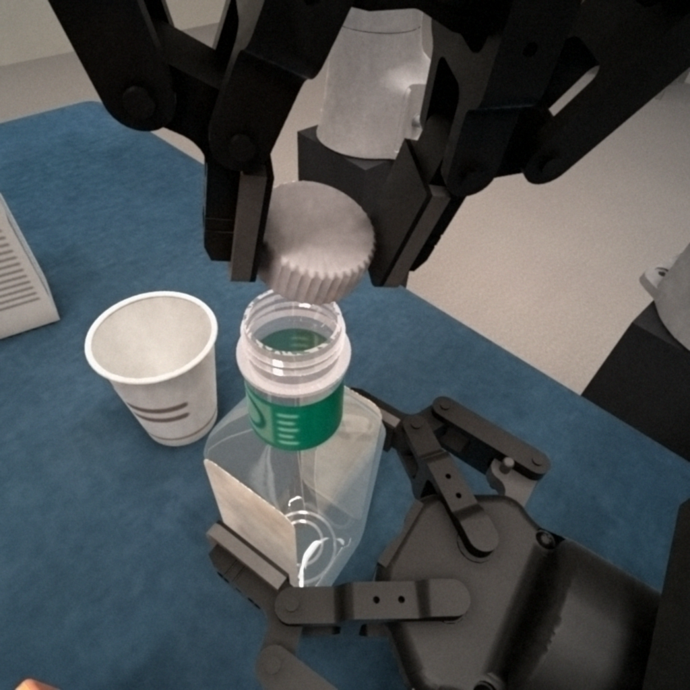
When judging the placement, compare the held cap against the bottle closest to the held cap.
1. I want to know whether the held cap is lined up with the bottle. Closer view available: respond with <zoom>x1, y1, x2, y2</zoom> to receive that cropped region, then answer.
<zoom>200, 170, 410, 380</zoom>
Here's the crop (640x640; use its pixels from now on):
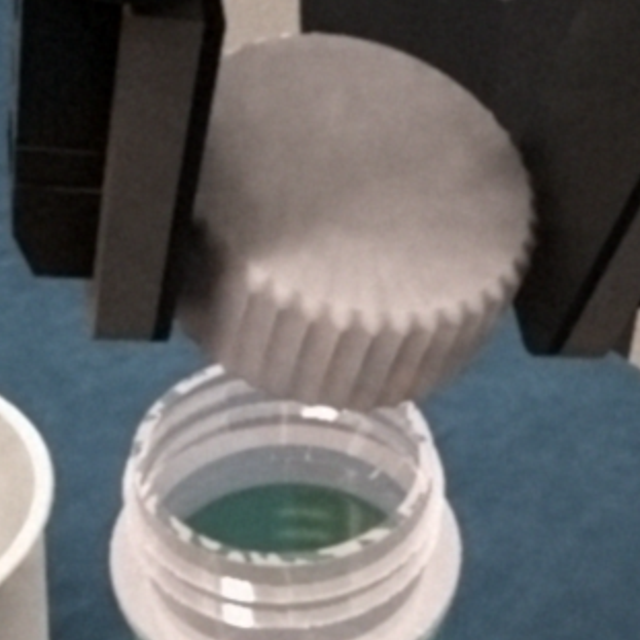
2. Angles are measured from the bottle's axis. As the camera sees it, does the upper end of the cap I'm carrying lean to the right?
Yes
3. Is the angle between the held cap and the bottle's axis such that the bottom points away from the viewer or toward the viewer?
away
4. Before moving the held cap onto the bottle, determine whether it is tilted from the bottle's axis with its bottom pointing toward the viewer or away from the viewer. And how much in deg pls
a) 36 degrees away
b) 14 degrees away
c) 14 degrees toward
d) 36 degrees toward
b
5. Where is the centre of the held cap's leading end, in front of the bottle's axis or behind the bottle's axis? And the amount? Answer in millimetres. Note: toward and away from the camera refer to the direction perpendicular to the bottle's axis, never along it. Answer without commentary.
behind, 14 mm
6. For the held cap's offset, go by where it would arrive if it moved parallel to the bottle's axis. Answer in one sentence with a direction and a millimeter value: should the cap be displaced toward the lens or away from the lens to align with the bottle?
It should be displaced 14 mm toward the lens.
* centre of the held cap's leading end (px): (325, 260)
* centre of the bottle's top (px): (283, 451)
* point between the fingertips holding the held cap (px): (355, 238)
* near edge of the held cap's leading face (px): (320, 412)
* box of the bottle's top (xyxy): [132, 353, 433, 564]
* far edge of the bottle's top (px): (283, 352)
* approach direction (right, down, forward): [-0.05, 0.67, 0.74]
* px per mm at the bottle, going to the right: 10.0
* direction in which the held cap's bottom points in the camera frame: [-0.29, 0.47, 0.83]
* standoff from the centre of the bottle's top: 13 mm
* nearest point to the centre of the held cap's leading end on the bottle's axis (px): (280, 352)
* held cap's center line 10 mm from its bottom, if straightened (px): (325, 176)
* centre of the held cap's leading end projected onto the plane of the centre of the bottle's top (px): (326, 359)
